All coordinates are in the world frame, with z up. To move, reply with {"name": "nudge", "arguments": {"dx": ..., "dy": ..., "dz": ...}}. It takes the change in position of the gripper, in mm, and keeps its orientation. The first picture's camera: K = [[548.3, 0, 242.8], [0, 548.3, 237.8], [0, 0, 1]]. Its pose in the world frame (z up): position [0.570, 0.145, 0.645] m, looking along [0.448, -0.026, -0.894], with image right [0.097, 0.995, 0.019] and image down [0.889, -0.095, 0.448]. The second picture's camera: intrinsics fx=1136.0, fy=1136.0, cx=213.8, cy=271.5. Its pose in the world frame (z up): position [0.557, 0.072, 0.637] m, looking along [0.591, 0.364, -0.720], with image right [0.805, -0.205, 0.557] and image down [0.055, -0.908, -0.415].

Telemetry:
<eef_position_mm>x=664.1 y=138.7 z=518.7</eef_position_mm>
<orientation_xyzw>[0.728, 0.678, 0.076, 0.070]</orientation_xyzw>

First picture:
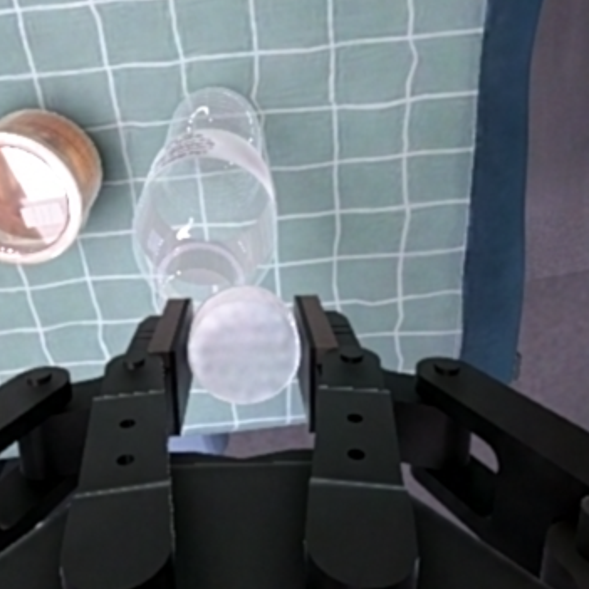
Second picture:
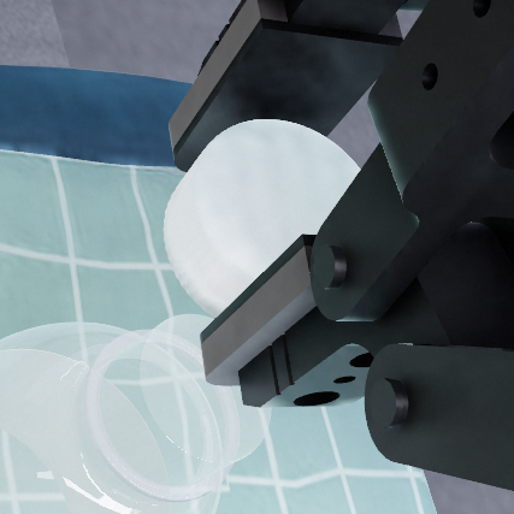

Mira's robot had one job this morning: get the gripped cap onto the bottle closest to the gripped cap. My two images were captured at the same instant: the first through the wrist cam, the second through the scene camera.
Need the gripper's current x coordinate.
664.1 mm
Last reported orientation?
[0.728, 0.678, 0.076, 0.070]
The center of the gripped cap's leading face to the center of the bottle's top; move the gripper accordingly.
{"name": "nudge", "arguments": {"dx": 2.5, "dy": -14.7, "dz": -22.4}}
